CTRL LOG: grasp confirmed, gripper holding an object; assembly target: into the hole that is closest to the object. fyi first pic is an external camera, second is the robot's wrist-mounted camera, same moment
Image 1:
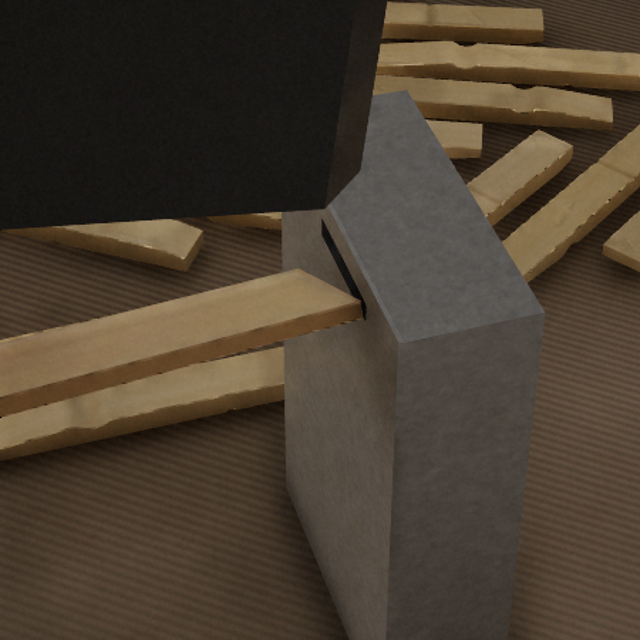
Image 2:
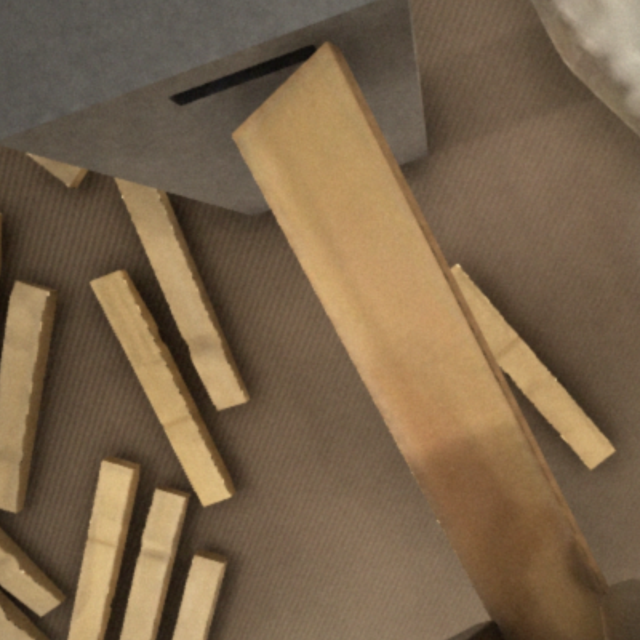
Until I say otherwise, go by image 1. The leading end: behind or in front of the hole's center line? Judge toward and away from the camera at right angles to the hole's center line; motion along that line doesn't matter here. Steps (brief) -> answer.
Image 1: leading end at (329, 292), hole at (343, 268)
Image 2: leading end at (282, 93), hole at (244, 76)
Let g be the gap along the axis, d the offset away from image 1's camera, and s the offset downward in image 1
s ≈ 2.8 mm
In image 1 it looks 2.4 mm out along the axis: 0.97 g + 0.24 d = 2.4
In image 2 it looks 3.8 mm across the axis (right is positive): -0.56 d + 0.83 s = 3.8
Solving: g = 3.1 mm, d = -2.6 mm
Answer: in front

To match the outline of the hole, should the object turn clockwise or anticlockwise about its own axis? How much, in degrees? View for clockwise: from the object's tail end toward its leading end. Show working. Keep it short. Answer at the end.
Across its leading end, its midline runs from (328, 284) to (330, 301)
Matched to the hole, that would run from (330, 285) to (328, 299)
So it's rolled about 23° anticlockwise
Answer: clockwise, 23 deg

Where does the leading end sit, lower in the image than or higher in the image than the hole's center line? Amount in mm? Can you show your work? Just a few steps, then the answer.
Leading end at (329, 292), hole at (343, 268)
Gap along the axis ≈ 3.1 mm
Pushed straight in, it lands at (351, 288)
Its miss has a component of 20.7 px toward the bottom of the picture
Scale that way ≈ 7.34 px/mm
Offset = 20.7 / 7.34 = 2.8 mm
Answer: lower, 2.8 mm

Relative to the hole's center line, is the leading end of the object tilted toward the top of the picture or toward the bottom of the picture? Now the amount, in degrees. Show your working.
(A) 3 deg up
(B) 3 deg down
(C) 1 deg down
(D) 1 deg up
Leading end at (329, 292)
30 mm back along its center line: (116, 348)
If it were straight, that would be at (105, 337)
The difference has a component of 12.5 px toward the bottom of the picture
At about 7.85 px/mm, that's 12.5 / 7.85 = 1.6 mm
Its tail end leans asin(1.6 / 30) = 3° that way, so its leading end points toward the top of the picture
Answer: A

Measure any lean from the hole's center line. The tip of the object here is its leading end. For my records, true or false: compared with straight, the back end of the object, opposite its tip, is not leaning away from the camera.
True

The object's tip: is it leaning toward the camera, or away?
away

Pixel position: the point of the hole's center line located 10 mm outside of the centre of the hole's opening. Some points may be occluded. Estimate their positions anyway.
(272, 282)

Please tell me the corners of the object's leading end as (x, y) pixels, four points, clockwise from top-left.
(297, 267), (361, 301), (363, 319), (299, 284)

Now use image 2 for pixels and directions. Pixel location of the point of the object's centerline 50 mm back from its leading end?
(457, 430)

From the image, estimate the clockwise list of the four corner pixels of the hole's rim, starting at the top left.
(166, 97), (313, 43), (319, 55), (180, 106)

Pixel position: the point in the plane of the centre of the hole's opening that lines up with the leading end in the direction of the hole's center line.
(273, 67)

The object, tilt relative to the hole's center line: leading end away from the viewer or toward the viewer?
away

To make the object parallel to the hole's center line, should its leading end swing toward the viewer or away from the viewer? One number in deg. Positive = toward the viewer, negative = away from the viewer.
6
